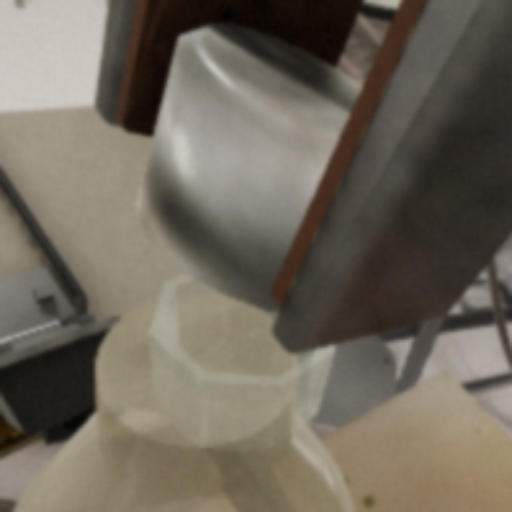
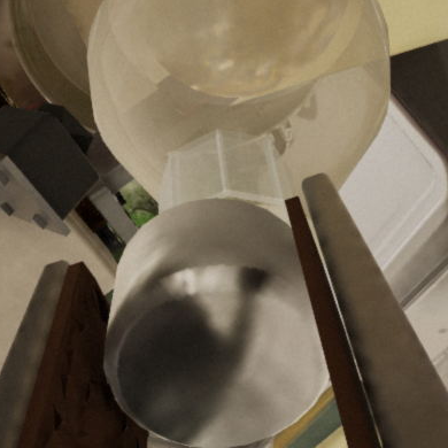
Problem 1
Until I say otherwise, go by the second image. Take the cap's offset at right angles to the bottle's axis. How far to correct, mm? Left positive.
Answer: -3.5 mm
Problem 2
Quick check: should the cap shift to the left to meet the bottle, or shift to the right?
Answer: It should shift to the right.
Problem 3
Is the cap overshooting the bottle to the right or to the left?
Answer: left
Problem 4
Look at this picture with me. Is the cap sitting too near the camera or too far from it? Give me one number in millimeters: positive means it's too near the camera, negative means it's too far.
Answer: +2.8 mm
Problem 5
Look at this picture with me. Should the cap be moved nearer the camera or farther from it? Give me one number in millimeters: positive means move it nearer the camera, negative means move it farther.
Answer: -2.8 mm
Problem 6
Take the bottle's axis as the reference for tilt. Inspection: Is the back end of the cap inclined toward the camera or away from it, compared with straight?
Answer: The back end is inclined 15° toward the camera.
